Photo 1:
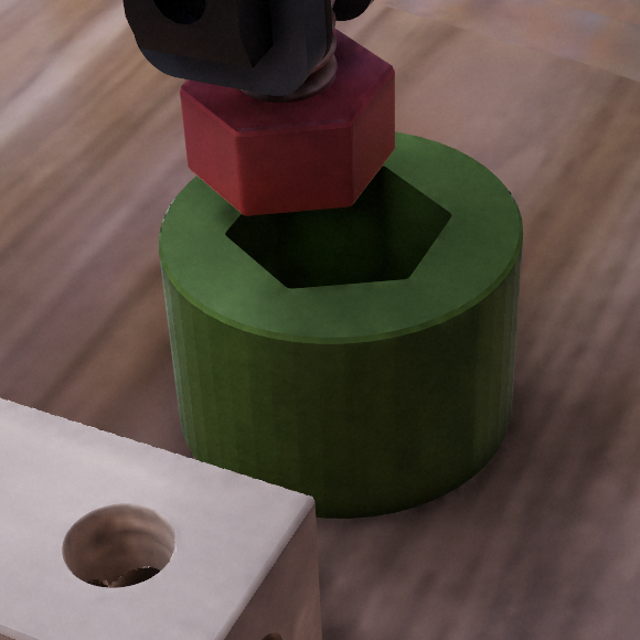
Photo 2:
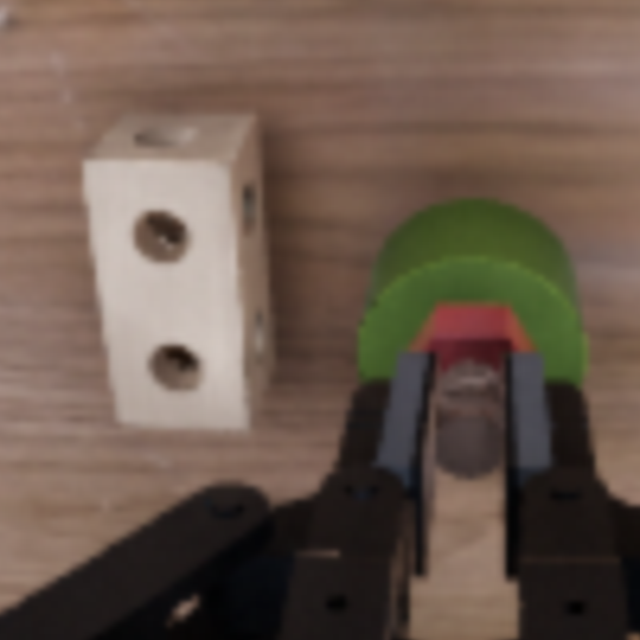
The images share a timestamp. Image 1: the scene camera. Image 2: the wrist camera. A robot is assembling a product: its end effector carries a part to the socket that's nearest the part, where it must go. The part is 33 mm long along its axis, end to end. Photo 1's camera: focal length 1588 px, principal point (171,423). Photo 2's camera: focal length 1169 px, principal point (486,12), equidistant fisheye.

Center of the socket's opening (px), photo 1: (338,224)
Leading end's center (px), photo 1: (291,161)
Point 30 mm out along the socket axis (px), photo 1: (331,9)
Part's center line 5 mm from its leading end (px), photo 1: (289,127)
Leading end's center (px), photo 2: (472,354)
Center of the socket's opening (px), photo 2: (471,362)
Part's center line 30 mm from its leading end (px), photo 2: (468,445)
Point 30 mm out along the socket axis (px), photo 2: (470,448)
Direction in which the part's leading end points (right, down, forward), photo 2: [0.01, -0.25, 0.97]
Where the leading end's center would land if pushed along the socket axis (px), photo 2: (473,334)
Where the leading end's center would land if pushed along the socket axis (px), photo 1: (293,212)
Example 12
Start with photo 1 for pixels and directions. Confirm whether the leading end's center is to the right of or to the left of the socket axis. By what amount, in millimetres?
Left, 5.5 mm
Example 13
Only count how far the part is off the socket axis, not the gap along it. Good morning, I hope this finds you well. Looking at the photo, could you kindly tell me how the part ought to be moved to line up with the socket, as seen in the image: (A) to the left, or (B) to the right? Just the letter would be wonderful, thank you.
B
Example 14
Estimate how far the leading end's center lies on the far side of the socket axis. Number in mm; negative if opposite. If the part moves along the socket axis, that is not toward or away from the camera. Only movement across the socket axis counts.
3.1
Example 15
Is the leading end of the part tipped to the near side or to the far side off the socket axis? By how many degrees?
Far side, 1°
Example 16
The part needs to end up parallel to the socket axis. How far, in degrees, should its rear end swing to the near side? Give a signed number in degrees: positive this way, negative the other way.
-1
